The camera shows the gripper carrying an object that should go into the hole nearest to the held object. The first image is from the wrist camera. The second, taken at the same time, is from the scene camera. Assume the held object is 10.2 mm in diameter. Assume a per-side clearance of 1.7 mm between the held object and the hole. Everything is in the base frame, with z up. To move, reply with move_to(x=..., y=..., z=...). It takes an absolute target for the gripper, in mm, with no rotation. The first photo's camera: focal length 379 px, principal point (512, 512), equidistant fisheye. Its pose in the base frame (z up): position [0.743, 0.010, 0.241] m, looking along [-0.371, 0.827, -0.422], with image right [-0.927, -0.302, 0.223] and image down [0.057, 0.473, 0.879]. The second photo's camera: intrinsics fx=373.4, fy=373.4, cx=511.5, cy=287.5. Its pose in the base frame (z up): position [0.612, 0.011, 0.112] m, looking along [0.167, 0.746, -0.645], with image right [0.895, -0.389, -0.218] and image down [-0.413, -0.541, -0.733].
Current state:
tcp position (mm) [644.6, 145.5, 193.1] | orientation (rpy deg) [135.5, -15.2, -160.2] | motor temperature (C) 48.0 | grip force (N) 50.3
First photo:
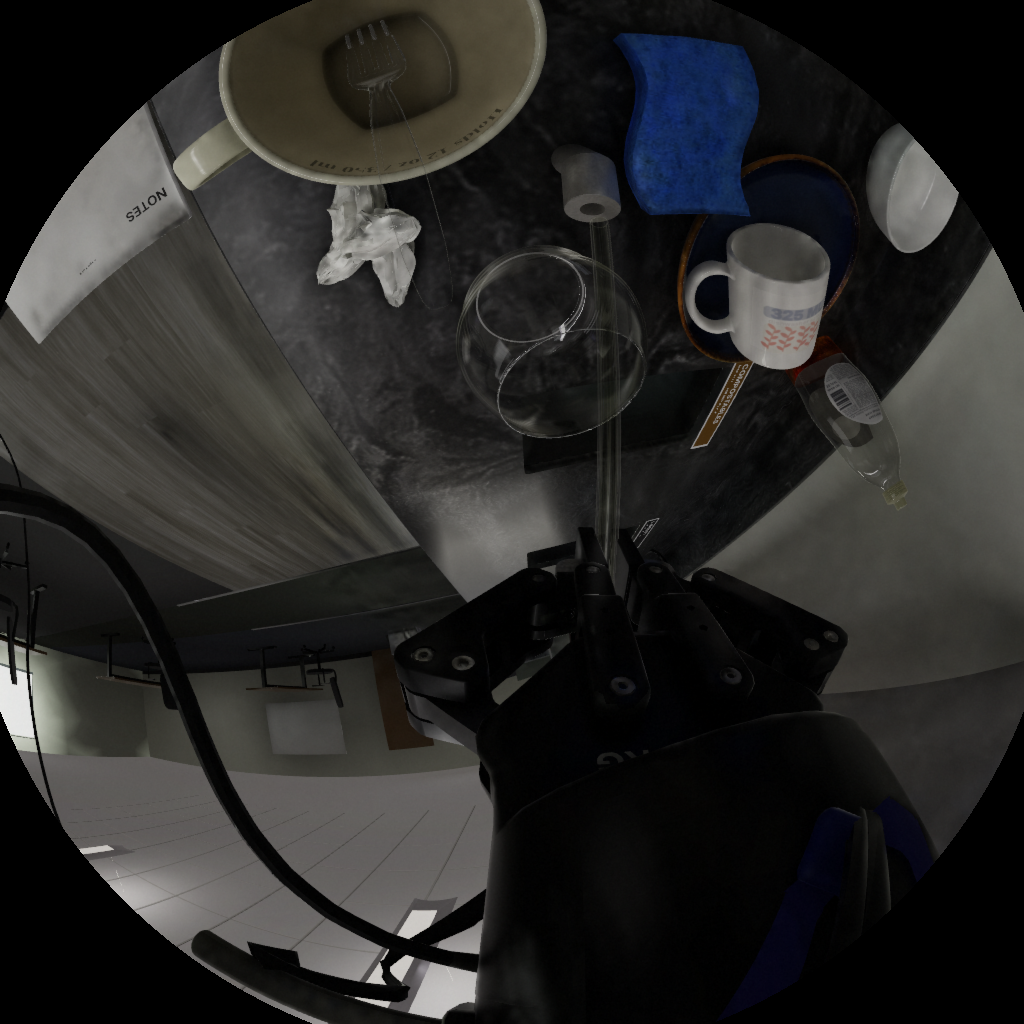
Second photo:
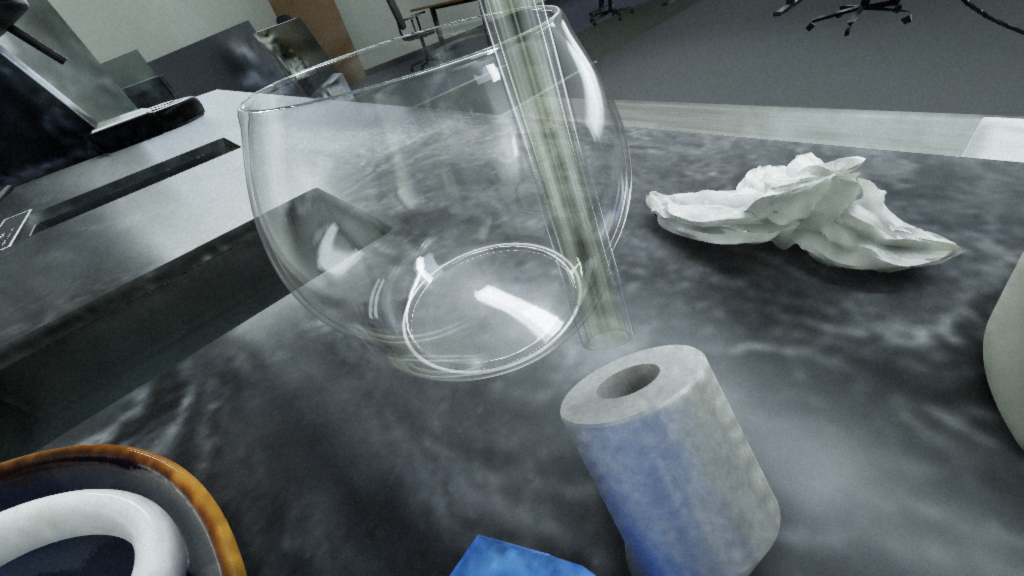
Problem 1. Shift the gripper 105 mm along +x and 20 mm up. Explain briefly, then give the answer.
Now at [644.6, 145.5, 193.1]
Move by [105.0, 0.0, 20.0]
x: 644.6 + 105.0 = 749.6
y: 145.5 + 0.0 = 145.5
z: 193.1 + 20.0 = 213.1
Final answer: move_to(x=749.6, y=145.5, z=213.1)
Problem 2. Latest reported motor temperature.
48.0 C
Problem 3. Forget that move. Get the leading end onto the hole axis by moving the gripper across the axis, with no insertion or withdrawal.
move_to(x=645.6, y=148.2, z=190.9)
